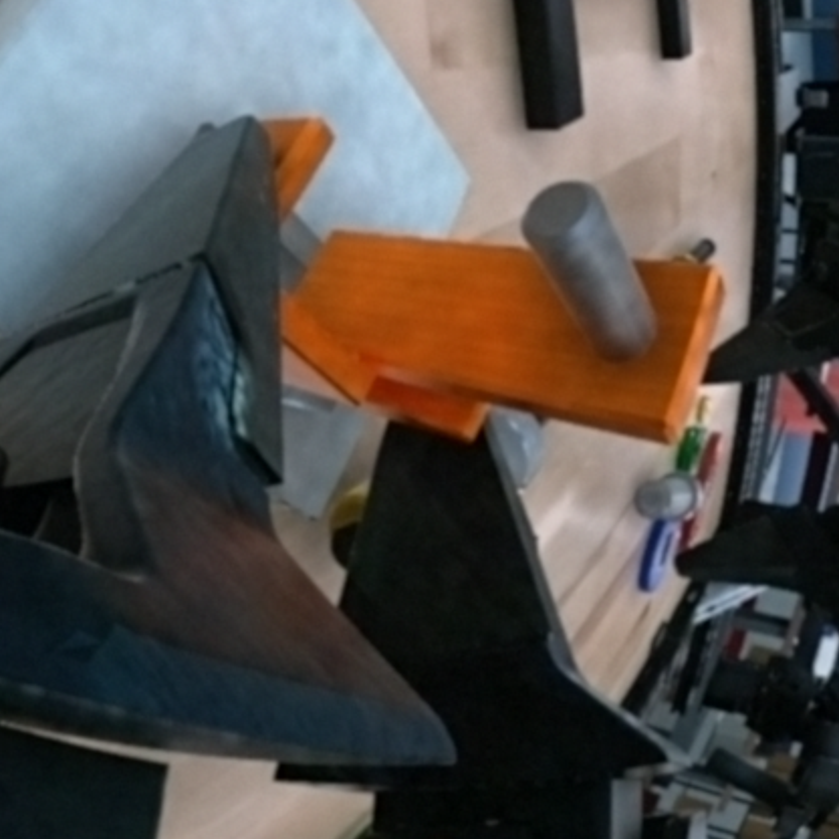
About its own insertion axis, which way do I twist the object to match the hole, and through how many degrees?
Counterclockwise, through 2 degrees.

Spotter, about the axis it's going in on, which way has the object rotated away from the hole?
Clockwise

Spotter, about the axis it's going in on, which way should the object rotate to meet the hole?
Counterclockwise

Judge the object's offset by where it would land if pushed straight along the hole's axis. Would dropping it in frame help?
Yes

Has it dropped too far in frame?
No

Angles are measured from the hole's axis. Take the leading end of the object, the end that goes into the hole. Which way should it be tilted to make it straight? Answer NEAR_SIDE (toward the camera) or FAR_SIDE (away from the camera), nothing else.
NEAR_SIDE

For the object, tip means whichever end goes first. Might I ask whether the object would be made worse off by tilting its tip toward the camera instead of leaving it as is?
No

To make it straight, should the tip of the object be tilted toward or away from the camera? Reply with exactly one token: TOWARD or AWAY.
TOWARD
